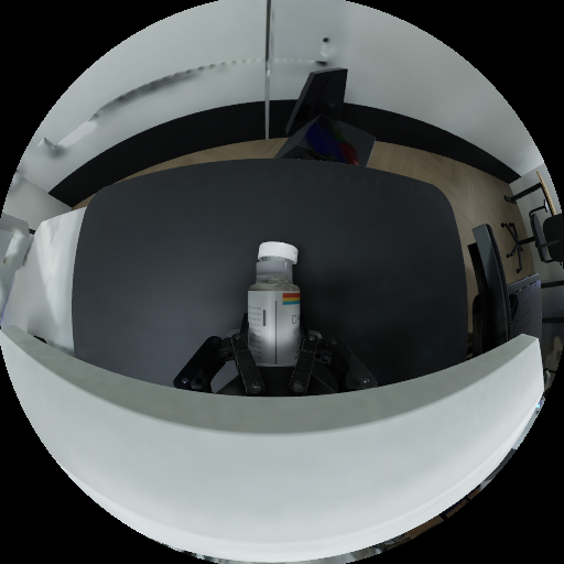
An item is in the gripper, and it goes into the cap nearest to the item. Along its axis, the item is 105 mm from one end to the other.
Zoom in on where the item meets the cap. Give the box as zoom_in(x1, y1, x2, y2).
zoom_in(150, 220, 340, 410)
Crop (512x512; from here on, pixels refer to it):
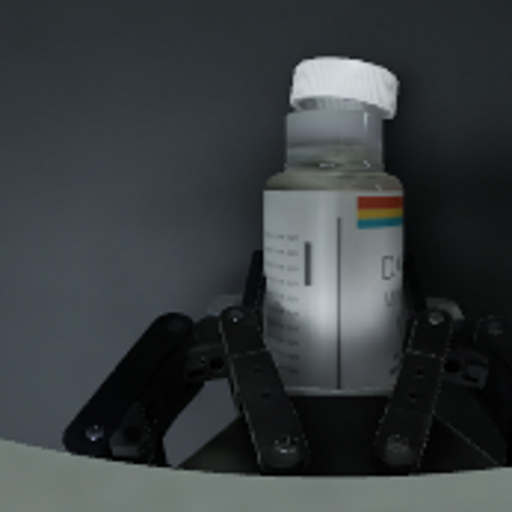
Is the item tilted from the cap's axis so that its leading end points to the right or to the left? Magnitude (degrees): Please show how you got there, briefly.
Leading end at [334, 116]
50 mm back along its center line: [333, 254]
If it were straight, that would be at [316, 254]
The difference has a component of 17.0 px to the right
At about 2.79 px/mm, that's 17.0 / 2.79 = 6.1 mm
Its rear end leans asin(6.1 / 50) = 7° that way, so its leading end points to the left
Answer: left, 7 degrees
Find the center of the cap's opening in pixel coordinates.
[342, 110]
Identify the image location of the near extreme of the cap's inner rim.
[343, 99]
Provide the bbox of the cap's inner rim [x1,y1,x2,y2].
[296, 97, 388, 121]
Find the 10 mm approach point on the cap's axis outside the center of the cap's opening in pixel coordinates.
[338, 136]
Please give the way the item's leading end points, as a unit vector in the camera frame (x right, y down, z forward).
[0.01, -1.00, 0.04]
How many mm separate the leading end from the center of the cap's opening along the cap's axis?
4.1 mm
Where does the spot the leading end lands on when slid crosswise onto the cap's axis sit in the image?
[340, 121]
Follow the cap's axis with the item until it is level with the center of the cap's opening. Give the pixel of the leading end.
[336, 105]
